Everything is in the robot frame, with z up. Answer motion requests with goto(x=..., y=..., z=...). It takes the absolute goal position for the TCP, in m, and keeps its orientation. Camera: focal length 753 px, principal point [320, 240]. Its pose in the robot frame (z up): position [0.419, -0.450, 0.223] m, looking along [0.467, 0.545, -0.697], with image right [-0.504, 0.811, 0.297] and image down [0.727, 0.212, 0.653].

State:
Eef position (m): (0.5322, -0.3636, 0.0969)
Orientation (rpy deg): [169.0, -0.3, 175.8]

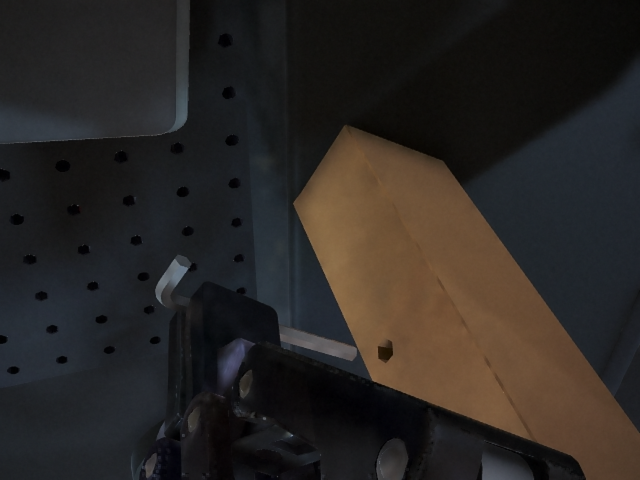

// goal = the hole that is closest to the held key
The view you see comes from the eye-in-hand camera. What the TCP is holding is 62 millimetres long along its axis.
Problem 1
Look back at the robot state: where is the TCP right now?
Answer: (0.5322, -0.3636, 0.0969)
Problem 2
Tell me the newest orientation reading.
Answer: [169.0, -0.3, 175.8]
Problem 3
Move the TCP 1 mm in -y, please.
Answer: goto(x=0.5322, y=-0.3646, z=0.0969)
